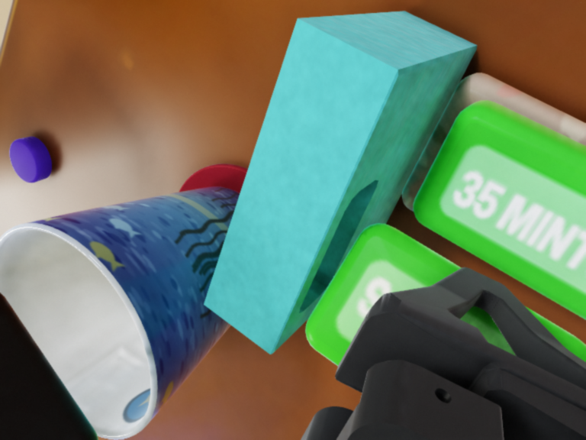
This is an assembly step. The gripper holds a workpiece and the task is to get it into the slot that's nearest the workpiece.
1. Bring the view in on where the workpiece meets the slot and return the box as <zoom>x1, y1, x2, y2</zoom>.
<zoom>210, 70, 480, 340</zoom>
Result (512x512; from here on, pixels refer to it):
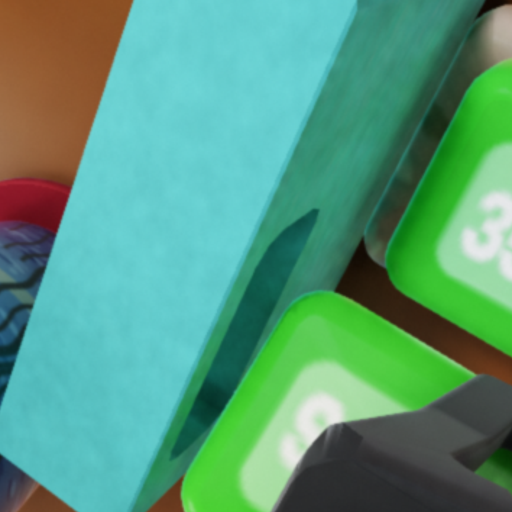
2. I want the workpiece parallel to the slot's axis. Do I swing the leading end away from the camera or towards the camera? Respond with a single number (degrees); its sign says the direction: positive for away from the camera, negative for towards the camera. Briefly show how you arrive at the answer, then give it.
If it were straight, the workpiece would be seen about 80° from end-on
It's seen about 80° from end-on
Its back end leans 80 - 80 = 0°
=> 0
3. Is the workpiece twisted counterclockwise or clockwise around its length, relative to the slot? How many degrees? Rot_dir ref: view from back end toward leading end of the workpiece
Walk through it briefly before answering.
Across its leading end, its midline runs from (182, 488) to (302, 291)
Matched to the slot, that would run from (203, 472) to (285, 299)
So it's rolled about 28° clockwise
=> 28 degrees clockwise
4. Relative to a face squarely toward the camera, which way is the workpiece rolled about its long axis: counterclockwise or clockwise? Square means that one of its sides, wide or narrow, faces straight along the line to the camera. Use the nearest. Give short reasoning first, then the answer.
Across its leading end, its midline runs from (182, 488) to (302, 291)
Square to the camera, that would run from (178, 489) to (304, 293)
So it's rolled about 8° counterclockwise
=> Counterclockwise
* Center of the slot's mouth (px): (242, 338)
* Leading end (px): (241, 390)
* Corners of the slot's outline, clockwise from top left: (268, 240), (327, 199), (222, 415), (161, 472)
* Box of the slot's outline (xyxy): [161, 199, 327, 472]
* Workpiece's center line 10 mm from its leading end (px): (287, 421)
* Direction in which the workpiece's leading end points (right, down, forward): [-0.80, -0.51, 0.30]
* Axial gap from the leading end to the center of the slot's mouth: 5.2 mm
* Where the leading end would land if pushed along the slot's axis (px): (218, 375)
